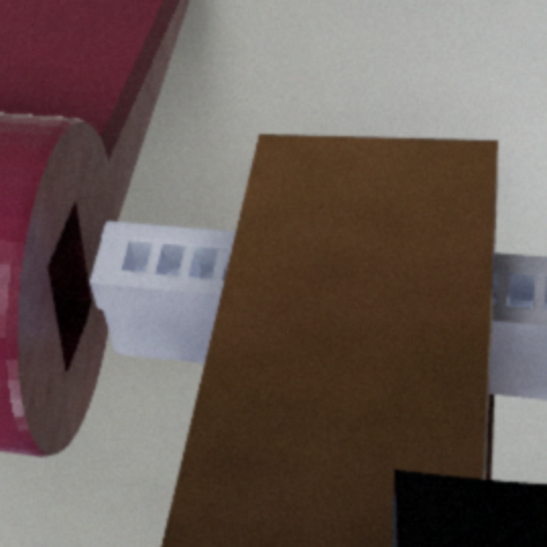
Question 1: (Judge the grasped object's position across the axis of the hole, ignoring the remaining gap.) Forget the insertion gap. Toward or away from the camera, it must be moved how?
Away from the camera

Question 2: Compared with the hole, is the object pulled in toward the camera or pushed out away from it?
Pulled in
